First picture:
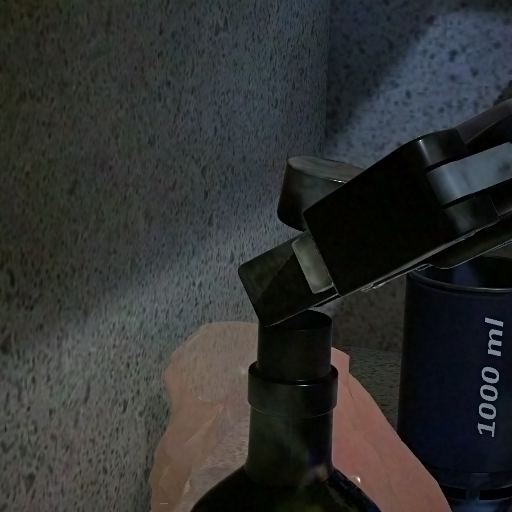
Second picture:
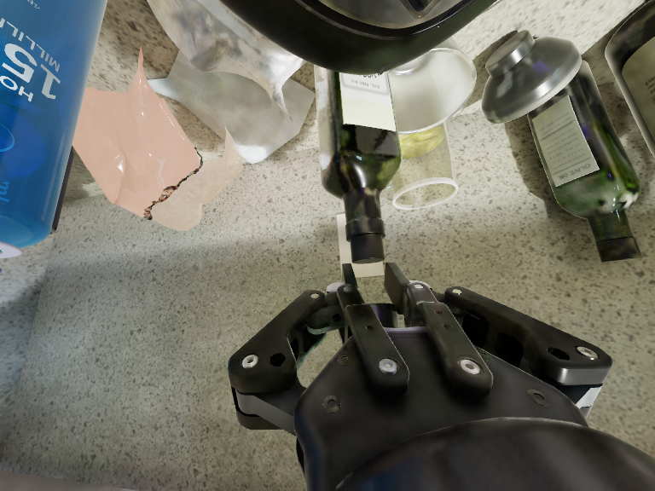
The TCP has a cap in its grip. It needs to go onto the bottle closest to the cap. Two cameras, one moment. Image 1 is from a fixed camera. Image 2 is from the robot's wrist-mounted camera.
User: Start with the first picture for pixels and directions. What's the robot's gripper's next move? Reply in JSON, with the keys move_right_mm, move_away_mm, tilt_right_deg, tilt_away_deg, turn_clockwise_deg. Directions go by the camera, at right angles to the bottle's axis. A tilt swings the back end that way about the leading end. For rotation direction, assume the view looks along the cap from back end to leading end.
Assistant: {"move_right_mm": -7.0, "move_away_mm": 2.3, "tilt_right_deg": -9, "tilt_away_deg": 2, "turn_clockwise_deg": 0}
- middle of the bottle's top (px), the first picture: (295, 318)
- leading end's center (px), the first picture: (321, 225)
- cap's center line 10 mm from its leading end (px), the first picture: (327, 196)
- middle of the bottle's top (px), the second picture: (368, 261)
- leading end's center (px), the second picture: (373, 306)
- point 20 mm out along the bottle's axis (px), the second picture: (371, 288)
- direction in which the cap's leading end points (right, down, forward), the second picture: [-0.02, -0.92, 0.39]
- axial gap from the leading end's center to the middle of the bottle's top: 32.3 mm
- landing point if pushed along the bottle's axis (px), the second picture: (368, 259)
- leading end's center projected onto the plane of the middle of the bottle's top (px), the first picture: (316, 321)
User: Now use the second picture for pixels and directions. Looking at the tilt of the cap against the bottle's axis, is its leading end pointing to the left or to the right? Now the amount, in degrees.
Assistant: right, 1 degree
